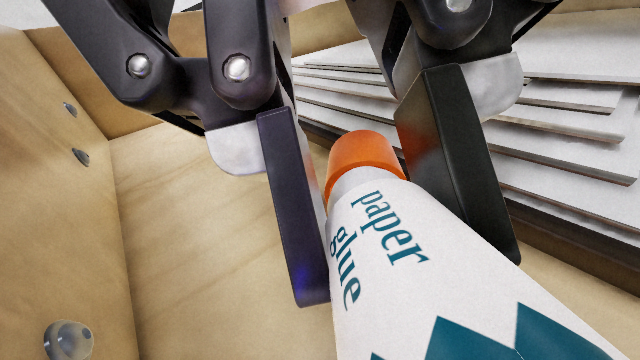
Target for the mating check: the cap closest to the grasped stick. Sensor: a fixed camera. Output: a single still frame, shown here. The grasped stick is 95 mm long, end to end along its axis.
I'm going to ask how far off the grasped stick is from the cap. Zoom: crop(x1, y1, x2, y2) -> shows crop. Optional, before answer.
crop(190, 30, 520, 360)
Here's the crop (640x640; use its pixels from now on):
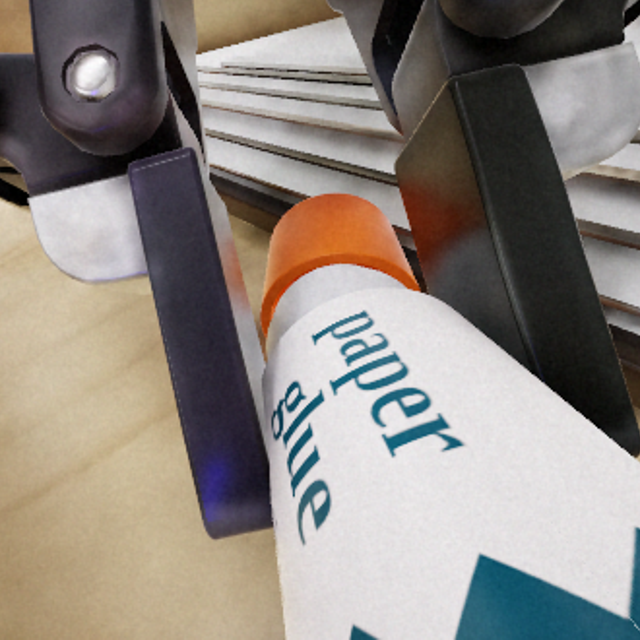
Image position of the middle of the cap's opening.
[340, 321]
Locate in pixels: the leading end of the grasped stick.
[336, 327]
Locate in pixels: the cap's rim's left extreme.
[271, 328]
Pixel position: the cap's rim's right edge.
[413, 313]
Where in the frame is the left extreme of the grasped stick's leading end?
[272, 339]
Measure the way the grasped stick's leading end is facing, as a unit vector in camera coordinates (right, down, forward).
[-0.05, -0.37, 0.93]
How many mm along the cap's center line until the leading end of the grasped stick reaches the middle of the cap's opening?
5.3 mm
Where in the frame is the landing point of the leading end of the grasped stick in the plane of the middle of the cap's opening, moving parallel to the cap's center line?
[334, 305]
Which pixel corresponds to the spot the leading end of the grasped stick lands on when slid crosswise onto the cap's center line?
[343, 342]
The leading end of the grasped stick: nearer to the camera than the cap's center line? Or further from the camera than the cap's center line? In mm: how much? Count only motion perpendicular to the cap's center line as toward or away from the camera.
nearer, 3.6 mm
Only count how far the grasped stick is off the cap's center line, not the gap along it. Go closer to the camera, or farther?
Farther.
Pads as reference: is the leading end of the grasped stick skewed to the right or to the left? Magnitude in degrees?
left, 1.2°
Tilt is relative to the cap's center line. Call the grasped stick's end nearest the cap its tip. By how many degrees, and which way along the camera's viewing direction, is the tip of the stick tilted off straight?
14.2° away from the camera
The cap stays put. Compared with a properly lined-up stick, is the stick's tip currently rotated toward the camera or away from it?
The tip is rotated 14.2° away from the camera.
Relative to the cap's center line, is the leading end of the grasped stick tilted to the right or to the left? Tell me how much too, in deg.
left, 10.4°
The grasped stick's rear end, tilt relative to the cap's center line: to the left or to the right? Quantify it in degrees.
right, 10.4°
